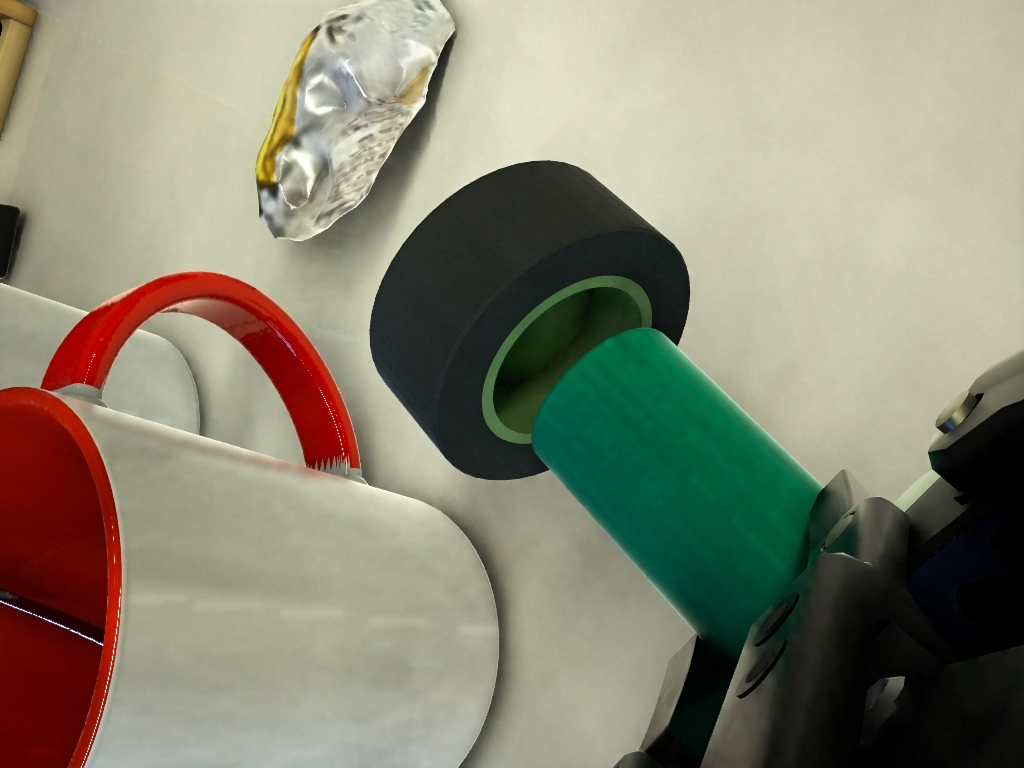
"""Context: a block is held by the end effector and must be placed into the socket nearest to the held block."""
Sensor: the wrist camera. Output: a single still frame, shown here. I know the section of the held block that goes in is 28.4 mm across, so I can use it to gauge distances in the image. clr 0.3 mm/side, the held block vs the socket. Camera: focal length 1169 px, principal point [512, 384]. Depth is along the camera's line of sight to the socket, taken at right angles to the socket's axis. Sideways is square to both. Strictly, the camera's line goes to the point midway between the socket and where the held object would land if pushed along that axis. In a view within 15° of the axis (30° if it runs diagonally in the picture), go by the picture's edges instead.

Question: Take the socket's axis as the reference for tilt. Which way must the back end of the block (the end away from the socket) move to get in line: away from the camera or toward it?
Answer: Toward it
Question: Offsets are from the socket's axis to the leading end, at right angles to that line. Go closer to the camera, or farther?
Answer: Closer.
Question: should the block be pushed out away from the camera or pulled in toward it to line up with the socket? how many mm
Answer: pulled in toward the camera, 6.1 mm
